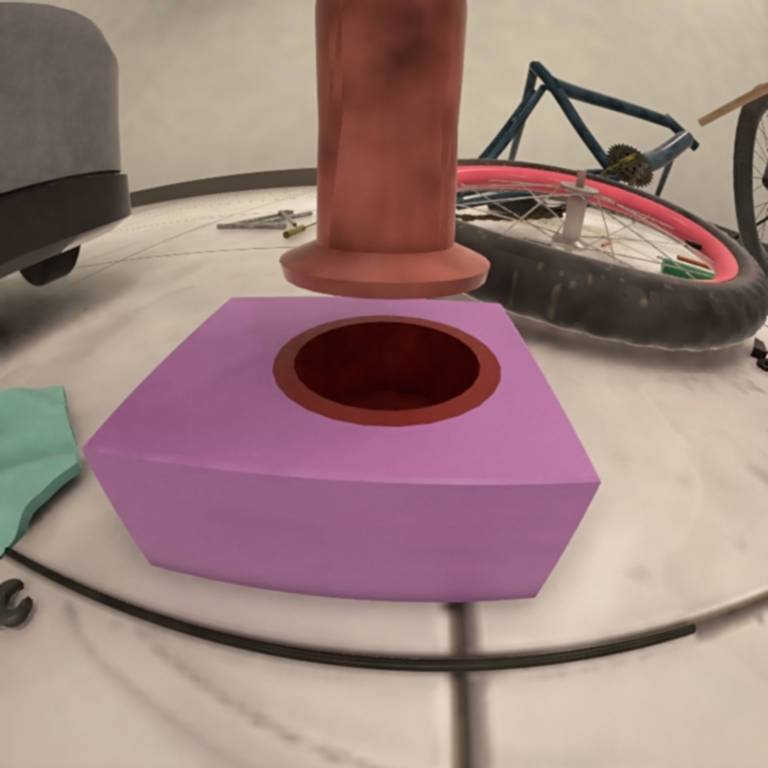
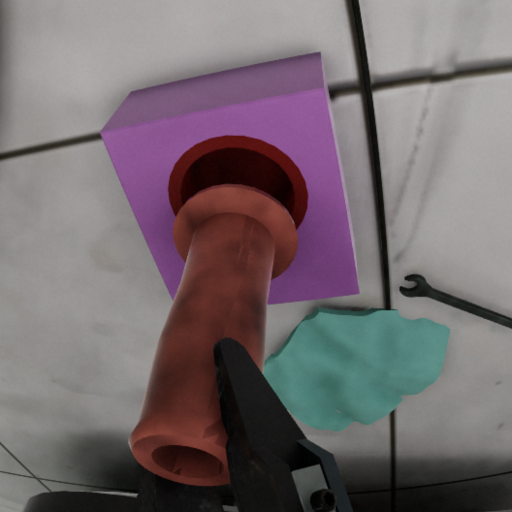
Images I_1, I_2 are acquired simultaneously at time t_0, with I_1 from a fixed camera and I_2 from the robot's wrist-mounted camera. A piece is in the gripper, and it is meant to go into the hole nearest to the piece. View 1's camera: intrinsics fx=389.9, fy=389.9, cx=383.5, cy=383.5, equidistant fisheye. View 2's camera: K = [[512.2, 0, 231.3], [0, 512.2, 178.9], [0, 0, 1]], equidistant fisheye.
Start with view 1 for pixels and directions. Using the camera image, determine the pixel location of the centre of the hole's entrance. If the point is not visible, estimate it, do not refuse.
[387, 356]
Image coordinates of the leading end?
[384, 267]
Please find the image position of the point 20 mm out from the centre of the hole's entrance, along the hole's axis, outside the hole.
[389, 274]
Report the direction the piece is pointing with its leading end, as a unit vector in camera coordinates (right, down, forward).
[-0.02, 0.86, 0.52]
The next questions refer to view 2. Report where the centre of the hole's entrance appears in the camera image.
[237, 198]
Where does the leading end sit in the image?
[235, 235]
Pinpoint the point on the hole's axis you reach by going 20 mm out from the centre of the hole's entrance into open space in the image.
[230, 230]
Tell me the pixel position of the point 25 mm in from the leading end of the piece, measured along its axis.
[225, 284]
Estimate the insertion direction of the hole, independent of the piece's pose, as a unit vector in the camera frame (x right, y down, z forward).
[0.13, -0.53, 0.84]
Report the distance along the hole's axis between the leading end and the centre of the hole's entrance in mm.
22 mm
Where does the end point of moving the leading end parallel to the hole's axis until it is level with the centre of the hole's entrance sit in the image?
[242, 199]
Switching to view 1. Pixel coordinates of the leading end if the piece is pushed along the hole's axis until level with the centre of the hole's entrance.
[382, 360]
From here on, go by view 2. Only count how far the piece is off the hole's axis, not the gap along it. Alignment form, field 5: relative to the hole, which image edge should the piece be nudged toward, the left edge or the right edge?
Left edge
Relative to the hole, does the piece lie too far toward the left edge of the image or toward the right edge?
It lies too far toward the right edge.
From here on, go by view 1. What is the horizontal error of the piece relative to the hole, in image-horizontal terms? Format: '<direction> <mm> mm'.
left 1 mm
